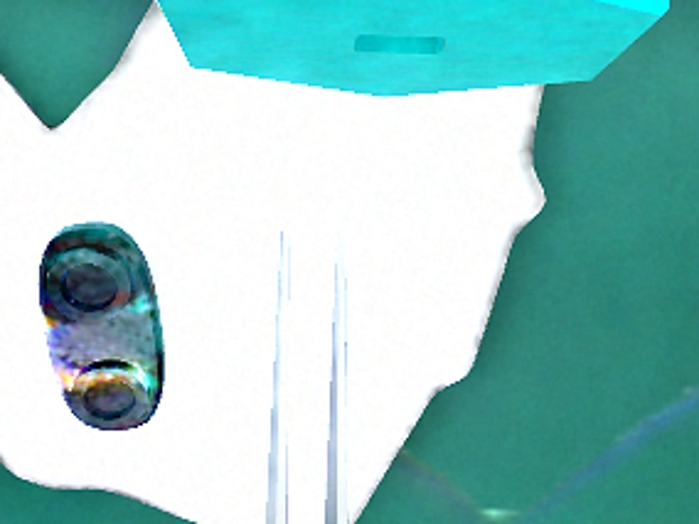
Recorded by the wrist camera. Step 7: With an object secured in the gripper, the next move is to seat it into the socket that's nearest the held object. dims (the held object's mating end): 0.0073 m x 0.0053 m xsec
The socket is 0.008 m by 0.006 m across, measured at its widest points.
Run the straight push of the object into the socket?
Not yet. Roll the object 14° counterclockwise, as seen from its back end. Shift the object 7 mm right. Then guide it straight in.
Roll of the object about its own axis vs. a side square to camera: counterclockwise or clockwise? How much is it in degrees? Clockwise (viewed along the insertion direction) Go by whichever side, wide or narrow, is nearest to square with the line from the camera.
Clockwise, 13°
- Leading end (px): x=313, y=231
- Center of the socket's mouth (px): x=399, y=44
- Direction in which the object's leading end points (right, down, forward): [0.02, -1.00, -0.07]
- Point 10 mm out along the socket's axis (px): x=394, y=159
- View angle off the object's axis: 85°
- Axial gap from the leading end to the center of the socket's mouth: 17 mm
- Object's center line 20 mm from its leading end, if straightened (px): x=306, y=450
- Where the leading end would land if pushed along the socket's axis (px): x=319, y=44
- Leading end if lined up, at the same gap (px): x=391, y=233
